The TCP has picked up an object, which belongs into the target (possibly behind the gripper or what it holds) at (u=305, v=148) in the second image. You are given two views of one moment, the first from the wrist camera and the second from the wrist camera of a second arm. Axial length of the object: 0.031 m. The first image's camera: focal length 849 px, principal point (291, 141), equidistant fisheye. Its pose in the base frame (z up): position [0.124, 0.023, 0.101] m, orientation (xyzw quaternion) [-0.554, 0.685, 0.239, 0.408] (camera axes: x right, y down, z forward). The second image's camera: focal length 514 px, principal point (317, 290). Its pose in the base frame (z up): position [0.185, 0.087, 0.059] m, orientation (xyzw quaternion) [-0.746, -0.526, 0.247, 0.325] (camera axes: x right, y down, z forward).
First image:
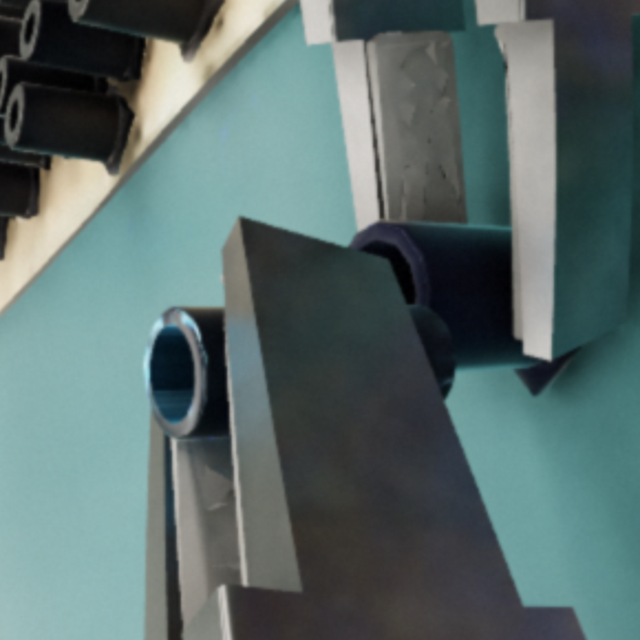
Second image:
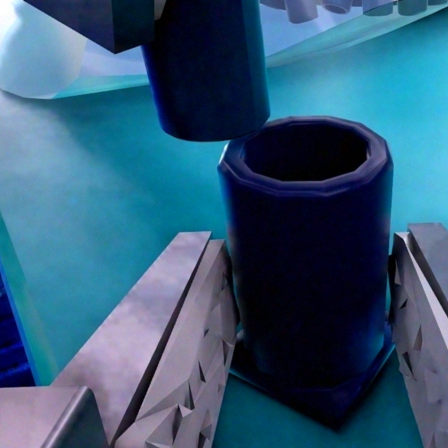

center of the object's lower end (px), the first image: (418, 359)
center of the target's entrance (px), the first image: (375, 297)
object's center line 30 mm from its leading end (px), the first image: (180, 373)
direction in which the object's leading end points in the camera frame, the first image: [0.82, 0.11, 0.56]
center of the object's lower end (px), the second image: (216, 120)
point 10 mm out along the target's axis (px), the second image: (301, 50)
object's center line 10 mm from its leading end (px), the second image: (199, 25)
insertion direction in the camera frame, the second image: [0.03, 0.74, 0.67]
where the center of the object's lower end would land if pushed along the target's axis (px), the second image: (217, 129)
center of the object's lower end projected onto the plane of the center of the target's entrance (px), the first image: (426, 359)

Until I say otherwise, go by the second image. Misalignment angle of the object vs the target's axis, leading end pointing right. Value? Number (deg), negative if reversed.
1

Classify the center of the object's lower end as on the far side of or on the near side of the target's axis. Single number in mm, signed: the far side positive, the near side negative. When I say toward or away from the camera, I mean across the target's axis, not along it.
7

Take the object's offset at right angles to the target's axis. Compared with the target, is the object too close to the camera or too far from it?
Too far

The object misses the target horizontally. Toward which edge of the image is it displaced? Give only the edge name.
left

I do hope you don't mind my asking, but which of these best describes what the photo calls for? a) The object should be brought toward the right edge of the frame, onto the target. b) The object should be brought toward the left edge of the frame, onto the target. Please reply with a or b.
a

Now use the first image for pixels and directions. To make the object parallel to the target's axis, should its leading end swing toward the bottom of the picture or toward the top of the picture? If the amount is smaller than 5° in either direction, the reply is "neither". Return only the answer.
neither
